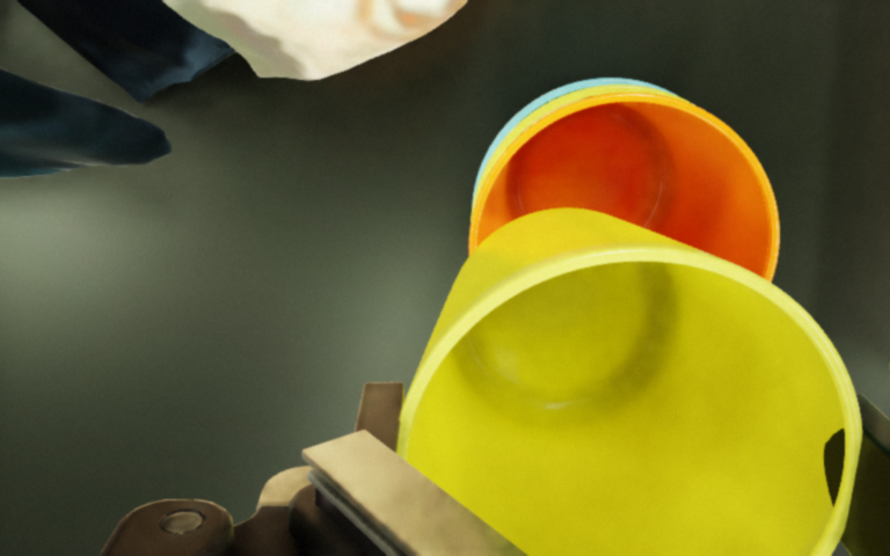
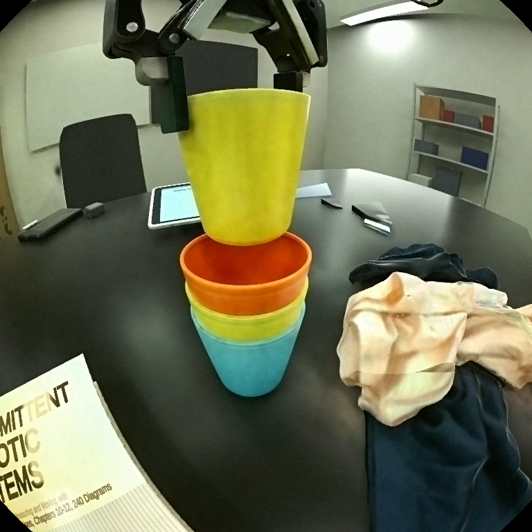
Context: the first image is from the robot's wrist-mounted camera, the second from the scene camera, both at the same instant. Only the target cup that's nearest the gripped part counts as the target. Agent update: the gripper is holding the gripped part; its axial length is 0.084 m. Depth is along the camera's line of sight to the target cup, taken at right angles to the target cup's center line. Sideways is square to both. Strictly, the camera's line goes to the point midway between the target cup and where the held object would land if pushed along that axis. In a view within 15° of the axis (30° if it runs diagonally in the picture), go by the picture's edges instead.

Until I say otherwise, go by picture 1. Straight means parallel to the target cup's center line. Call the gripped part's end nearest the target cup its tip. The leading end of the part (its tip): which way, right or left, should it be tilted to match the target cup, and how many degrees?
Right, 4°
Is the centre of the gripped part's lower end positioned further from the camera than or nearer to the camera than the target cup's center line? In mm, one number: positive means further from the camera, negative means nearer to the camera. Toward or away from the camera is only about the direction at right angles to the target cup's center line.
+9.7
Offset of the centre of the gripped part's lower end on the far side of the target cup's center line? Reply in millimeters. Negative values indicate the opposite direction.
+9.7
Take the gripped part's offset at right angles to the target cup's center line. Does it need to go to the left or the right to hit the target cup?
right
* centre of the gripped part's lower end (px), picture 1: (559, 314)
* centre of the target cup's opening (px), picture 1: (622, 248)
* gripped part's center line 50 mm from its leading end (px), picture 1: (592, 393)
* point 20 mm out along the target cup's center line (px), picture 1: (634, 272)
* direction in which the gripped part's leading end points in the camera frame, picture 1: [-0.01, -0.28, 0.96]
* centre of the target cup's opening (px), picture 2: (245, 249)
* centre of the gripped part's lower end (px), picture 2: (247, 228)
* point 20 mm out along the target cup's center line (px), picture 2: (244, 217)
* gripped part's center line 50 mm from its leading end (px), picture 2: (243, 153)
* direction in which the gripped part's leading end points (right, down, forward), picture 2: [0.02, 0.83, 0.56]
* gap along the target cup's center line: 4.2 mm
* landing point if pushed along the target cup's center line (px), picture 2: (247, 234)
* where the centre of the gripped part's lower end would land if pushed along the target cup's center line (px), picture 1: (558, 308)
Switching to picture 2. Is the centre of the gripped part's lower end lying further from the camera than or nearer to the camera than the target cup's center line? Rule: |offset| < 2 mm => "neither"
further
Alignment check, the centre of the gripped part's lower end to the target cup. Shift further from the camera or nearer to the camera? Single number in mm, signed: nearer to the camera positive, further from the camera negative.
+22.4
